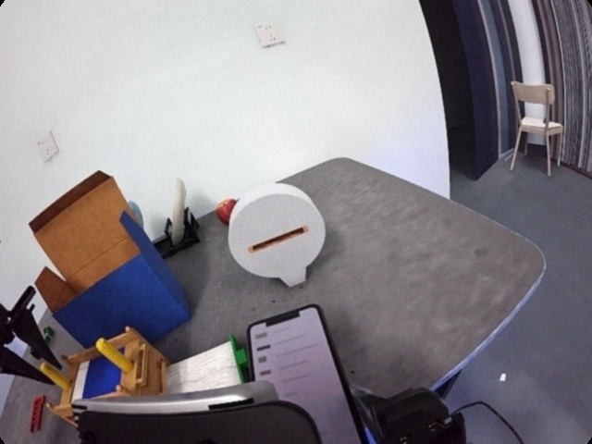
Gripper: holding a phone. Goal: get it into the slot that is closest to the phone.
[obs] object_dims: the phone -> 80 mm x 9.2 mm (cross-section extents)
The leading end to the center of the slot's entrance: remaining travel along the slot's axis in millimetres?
Unclear from this far: roughly 115 to 153 mm. A closer look would help.
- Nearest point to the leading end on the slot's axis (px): (297, 312)
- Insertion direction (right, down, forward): [-0.19, -0.45, 0.87]
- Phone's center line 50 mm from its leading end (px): (291, 358)
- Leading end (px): (282, 314)
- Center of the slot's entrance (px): (277, 239)
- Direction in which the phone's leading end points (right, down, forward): [-0.19, -0.53, 0.82]
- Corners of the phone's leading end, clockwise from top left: (249, 322), (314, 301), (316, 306), (253, 326)
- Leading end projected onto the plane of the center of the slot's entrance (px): (267, 241)
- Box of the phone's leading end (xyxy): [249, 301, 316, 326]
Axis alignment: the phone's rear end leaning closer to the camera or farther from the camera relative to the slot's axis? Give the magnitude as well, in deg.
Farther, 5.4°
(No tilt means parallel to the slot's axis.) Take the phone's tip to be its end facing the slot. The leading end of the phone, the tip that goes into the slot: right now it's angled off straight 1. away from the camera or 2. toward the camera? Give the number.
2
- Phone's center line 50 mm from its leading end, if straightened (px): (291, 355)
